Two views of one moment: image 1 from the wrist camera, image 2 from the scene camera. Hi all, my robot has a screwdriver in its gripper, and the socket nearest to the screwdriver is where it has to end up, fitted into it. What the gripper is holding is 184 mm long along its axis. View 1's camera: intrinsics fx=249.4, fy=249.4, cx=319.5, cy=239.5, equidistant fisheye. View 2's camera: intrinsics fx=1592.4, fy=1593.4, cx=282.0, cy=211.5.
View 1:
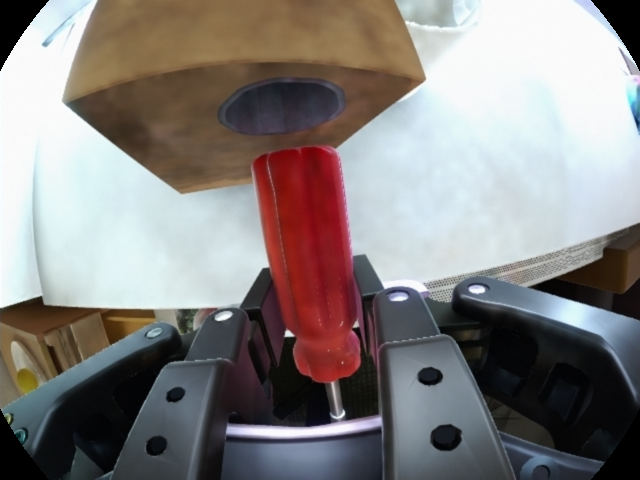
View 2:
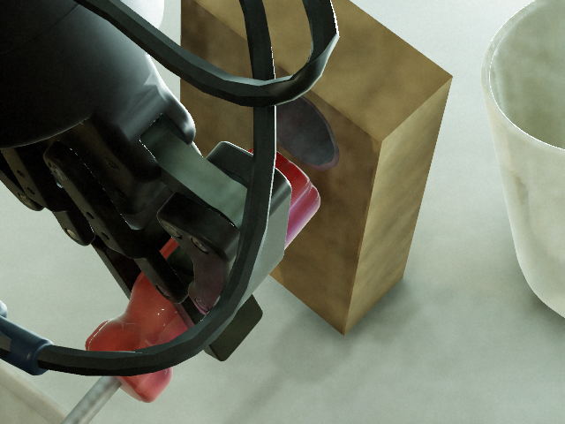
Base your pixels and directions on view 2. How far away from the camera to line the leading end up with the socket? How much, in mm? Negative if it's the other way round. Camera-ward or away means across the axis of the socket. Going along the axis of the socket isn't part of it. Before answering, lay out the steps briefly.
View 2: leading end at (289, 171), socket at (295, 125)
View 1: leading end at (293, 150), socket at (282, 111)
Let g be the gap along the axis, d the offset away from view 2's camera, and s the offset downward in view 2
s ≈ 9.9 mm
In view 2 it looks 11.4 mm out along the axis: 0.89 g + 0.46 d - 0.01 s = 11.4
In view 1 it looks 2.1 mm across the axis (right is positive): -0.58 d + 0.81 s = 2.1
Solving: g = 7.6 mm, d = 10.2 mm
So: -10.2

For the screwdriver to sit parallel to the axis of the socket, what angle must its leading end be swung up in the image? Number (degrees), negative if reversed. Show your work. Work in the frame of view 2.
Leading end at (289, 171)
50 mm back along its center line: (190, 286)
If it were straight, that would be at (182, 268)
The difference has a component of 19.7 px down in the image
At about 3.2 px/mm, that's 19.7 / 3.2 = 6.2 mm
Its tail end leans asin(6.2 / 50) = 7° that way, so its leading end points up in the image
So: -7

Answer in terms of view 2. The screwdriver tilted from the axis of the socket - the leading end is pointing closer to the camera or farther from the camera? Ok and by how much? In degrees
closer, 9°
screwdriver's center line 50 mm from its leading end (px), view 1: (315, 289)
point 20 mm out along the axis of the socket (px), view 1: (291, 179)
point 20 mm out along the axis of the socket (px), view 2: (253, 162)
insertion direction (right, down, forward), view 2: [0.67, -0.61, 0.42]
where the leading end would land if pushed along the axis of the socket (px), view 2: (305, 157)
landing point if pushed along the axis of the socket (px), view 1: (291, 129)
